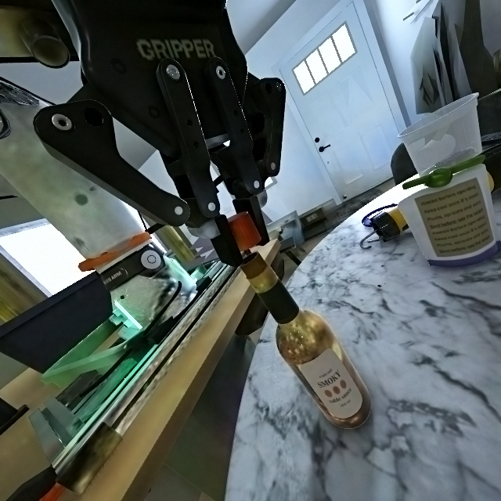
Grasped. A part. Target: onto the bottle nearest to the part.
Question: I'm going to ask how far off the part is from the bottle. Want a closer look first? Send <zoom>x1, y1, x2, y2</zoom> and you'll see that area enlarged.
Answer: <zoom>190, 190, 290, 290</zoom>
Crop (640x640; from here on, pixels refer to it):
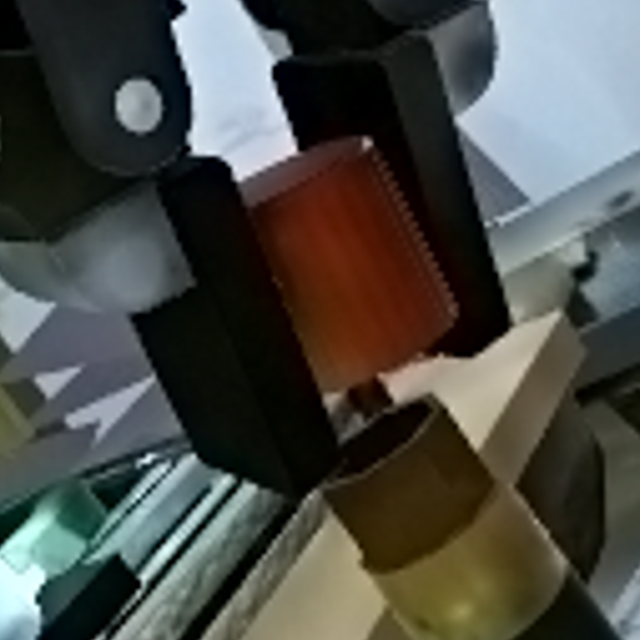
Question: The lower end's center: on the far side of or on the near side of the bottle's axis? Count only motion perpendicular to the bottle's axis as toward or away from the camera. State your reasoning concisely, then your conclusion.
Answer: Lower end at (360, 350), bottle at (375, 441)
Gap along the axis ≈ 11.0 mm
Pushed straight on, it lands at (413, 427)
Its miss has a component of 9.9 px to the near side
Scale that way ≈ 2.48 px/mm
Offset = 9.9 / 2.48 = 4.0 mm
So: near side
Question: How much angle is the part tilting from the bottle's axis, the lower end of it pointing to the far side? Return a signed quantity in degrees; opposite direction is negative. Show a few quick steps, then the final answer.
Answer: If it were straight, the part would be seen about 77° from end-on
It's seen about 73° from end-on
Its rear end leans 77 - 73 = 4° to the near side, so its lower end points to the far side
So: 4
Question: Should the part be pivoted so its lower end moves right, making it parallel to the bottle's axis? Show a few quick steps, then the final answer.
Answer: Lower end at (360, 350)
20 mm back along its center line: (287, 187)
If it were straight, that would be at (259, 200)
The difference has a component of 30.5 px right
At about 9.29 px/mm, that's 30.5 / 9.29 = 3.3 mm
Its rear end leans asin(3.3 / 20) = 9° that way, so its lower end points left
So: yes
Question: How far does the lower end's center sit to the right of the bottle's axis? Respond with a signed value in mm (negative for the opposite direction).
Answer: 4.5
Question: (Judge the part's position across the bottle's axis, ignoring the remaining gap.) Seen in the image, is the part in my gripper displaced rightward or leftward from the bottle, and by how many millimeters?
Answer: Rightward, 4.5 mm
